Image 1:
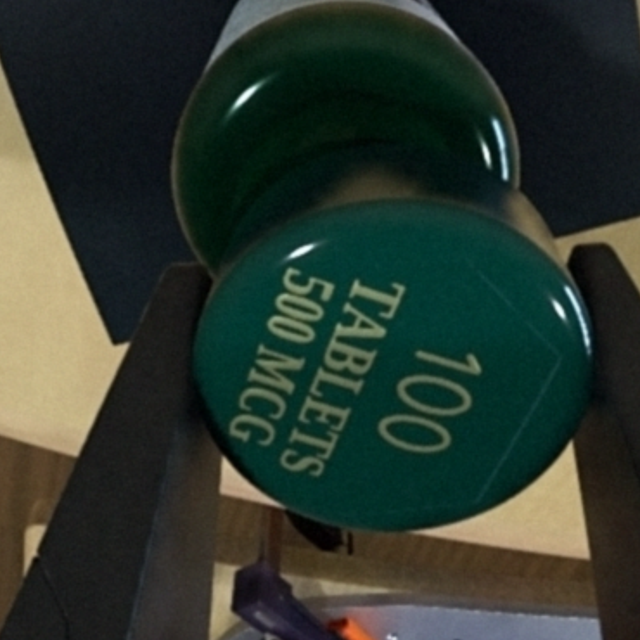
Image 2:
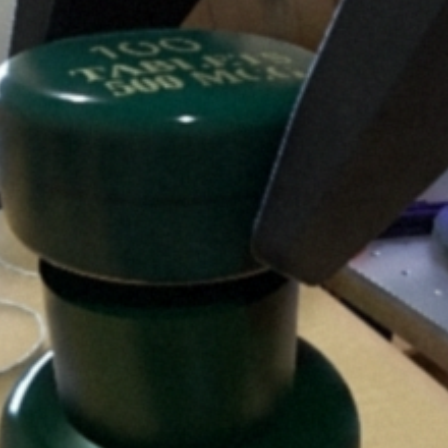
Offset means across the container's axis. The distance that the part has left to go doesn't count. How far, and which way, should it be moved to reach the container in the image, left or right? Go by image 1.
3 mm left
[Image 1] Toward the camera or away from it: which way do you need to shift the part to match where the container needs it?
Toward
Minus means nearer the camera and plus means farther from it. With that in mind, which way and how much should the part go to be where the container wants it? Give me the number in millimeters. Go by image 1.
-4 mm
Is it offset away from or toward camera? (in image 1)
Away
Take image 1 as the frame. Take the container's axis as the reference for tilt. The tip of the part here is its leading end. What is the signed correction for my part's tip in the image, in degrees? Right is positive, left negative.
-4°
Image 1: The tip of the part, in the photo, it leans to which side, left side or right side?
right
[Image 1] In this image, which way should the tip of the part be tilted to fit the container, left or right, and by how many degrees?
Left, 4 degrees
